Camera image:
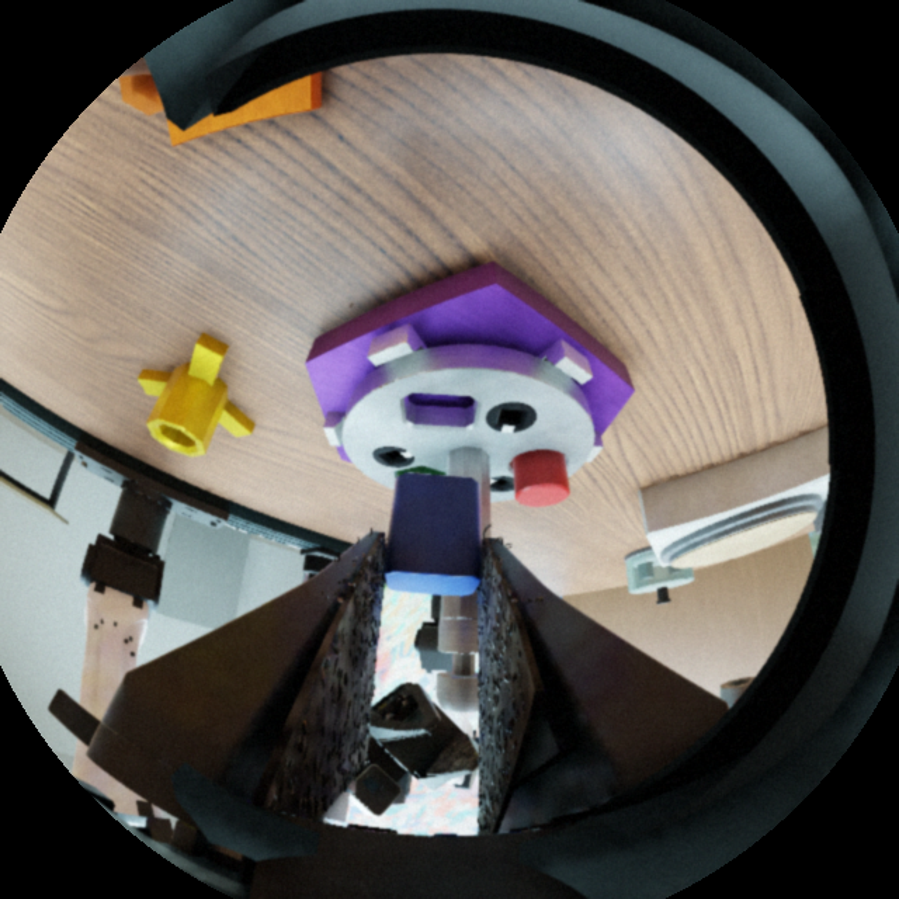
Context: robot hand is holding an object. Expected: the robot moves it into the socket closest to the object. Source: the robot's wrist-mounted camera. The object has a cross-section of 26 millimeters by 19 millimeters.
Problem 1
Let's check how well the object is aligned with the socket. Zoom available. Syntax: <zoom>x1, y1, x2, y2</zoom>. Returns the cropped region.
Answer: <zoom>290, 320, 600, 630</zoom>
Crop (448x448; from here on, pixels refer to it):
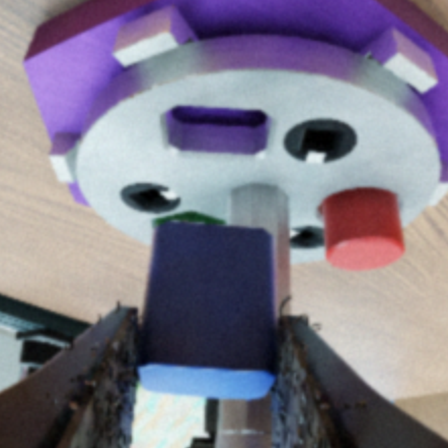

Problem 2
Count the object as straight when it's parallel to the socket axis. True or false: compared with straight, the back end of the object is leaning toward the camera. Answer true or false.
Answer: true

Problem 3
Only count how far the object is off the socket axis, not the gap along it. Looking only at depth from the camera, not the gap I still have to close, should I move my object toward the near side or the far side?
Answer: Toward the far side.

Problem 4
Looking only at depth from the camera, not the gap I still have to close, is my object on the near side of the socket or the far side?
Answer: It's on the near side.

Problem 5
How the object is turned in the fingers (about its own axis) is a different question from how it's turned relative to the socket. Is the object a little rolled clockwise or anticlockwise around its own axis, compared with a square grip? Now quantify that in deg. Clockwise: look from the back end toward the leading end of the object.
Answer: 1.9° clockwise
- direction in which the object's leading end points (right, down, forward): [0.02, -0.77, 0.64]
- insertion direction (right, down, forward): [0.03, -0.86, 0.51]
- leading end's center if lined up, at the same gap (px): (210, 252)
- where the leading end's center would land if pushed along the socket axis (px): (219, 126)
